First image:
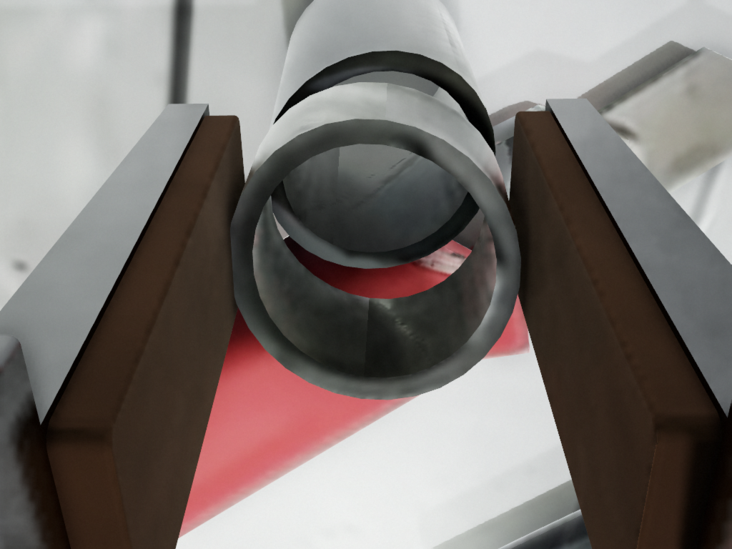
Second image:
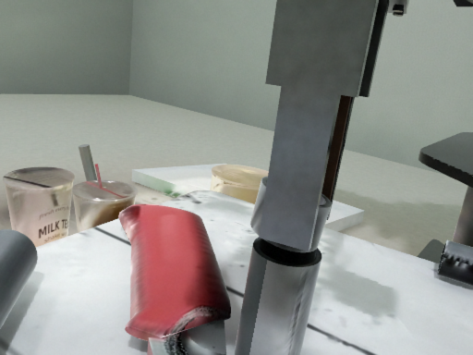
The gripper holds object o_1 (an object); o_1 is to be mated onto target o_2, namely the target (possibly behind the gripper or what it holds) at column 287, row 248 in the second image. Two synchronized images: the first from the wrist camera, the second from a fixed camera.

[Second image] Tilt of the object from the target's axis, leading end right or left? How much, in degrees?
Left, 8 degrees

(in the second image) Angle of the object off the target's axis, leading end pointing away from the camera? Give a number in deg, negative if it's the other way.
-2

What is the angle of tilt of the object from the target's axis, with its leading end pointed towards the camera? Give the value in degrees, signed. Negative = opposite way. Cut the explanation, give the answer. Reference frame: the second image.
2

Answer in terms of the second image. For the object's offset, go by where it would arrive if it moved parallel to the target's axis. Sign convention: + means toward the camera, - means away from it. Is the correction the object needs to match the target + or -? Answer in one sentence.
The correction is +.

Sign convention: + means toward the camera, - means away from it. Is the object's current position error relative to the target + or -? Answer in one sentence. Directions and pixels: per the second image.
The error is -.
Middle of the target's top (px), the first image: (379, 167)
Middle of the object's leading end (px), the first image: (377, 202)
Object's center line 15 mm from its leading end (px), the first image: (376, 250)
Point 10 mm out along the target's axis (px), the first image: (385, 206)
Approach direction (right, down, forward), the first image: [-0.04, -0.48, 0.87]
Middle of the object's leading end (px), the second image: (284, 234)
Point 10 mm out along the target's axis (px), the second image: (291, 223)
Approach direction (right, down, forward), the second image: [-0.12, 0.95, 0.28]
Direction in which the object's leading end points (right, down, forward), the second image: [-0.26, 0.93, 0.27]
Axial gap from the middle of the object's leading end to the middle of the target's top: 4.6 mm
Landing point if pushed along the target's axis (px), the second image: (282, 246)
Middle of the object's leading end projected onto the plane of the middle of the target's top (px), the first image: (375, 184)

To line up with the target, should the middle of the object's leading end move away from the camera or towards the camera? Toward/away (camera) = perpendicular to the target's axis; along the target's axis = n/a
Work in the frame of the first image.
Towards

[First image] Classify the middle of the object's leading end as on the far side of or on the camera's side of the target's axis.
Far side
